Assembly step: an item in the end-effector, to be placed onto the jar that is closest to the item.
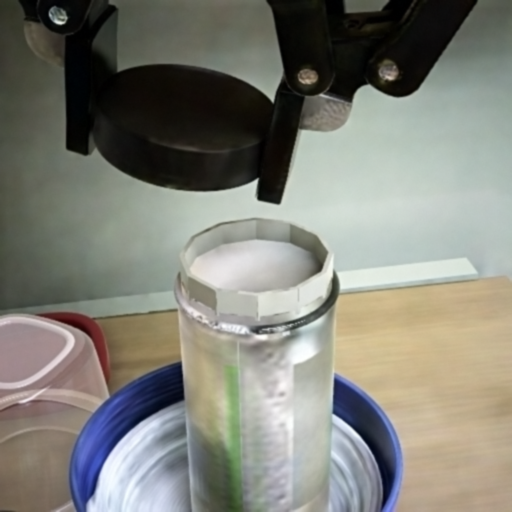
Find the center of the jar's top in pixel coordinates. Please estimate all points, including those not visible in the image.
(256, 253)
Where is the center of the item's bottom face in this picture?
(183, 142)
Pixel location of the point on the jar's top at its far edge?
(252, 218)
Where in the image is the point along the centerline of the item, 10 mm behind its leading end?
(188, 110)
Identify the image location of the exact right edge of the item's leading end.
(272, 152)
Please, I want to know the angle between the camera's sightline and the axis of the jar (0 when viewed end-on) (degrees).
60
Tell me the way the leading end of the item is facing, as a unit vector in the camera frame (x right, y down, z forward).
[-0.16, 0.80, 0.58]
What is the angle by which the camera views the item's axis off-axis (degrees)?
61
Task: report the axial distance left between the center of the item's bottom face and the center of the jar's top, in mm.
31.1
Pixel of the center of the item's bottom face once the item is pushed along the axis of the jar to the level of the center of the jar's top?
(190, 240)
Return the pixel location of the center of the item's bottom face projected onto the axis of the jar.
(254, 154)
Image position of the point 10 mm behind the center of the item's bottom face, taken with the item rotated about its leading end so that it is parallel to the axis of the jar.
(181, 108)
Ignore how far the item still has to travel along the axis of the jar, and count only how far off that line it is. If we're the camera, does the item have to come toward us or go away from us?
toward us
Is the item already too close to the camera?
No
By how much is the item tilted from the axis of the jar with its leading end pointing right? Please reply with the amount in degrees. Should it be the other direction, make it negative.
-10
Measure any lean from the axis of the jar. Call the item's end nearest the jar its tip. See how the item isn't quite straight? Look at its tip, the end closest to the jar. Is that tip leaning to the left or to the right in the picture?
Left
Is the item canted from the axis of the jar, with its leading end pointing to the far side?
yes
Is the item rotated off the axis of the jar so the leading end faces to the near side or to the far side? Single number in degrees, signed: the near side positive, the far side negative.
-6
